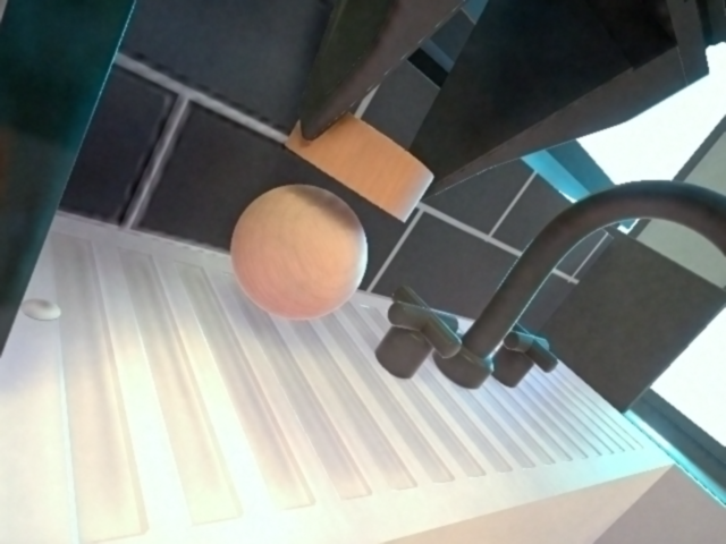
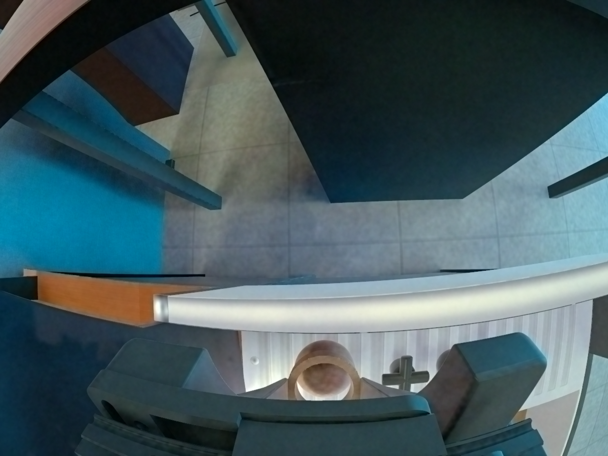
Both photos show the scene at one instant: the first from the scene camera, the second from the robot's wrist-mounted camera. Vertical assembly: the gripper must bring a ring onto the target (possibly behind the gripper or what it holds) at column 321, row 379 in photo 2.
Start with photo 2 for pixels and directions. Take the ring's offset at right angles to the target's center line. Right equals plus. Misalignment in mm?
2 mm
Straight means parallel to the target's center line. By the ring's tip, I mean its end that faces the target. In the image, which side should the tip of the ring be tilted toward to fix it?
Right
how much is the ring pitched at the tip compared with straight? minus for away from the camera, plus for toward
-7°
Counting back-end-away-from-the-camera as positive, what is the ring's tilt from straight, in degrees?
-7 degrees
